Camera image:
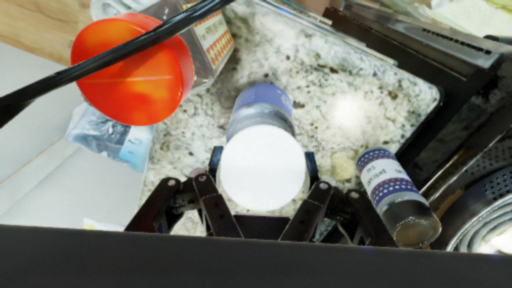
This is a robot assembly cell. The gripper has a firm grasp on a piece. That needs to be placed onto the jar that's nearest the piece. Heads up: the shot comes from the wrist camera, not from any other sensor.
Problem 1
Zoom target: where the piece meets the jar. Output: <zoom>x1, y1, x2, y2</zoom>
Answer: <zoom>160, 60, 320, 220</zoom>
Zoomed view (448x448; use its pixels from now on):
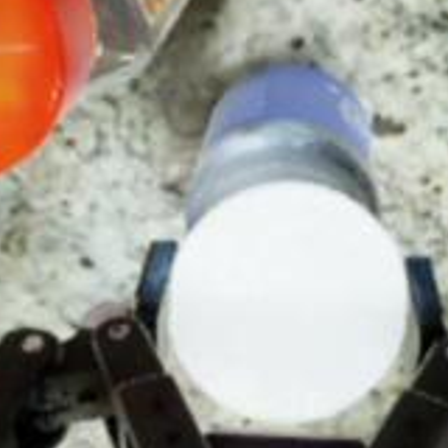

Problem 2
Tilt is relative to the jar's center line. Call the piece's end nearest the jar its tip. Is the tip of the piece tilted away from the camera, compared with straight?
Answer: Yes

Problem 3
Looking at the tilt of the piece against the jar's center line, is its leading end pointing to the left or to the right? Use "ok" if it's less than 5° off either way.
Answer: ok

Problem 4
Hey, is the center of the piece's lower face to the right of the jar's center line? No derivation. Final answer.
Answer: yes

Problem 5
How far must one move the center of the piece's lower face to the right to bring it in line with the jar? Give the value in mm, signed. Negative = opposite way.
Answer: -3.5

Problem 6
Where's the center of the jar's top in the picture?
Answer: (278, 247)

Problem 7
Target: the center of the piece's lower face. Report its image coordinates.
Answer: (287, 297)

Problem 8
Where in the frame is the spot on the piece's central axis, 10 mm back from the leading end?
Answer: (287, 304)

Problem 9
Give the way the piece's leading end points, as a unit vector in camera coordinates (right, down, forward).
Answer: [0.02, -0.10, 0.99]

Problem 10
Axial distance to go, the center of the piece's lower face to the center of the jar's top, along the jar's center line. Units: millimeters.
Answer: 25.1 mm

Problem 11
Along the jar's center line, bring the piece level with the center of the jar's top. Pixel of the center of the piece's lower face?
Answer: (289, 249)

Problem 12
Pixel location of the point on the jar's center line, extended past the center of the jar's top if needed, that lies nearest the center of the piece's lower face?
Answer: (274, 296)
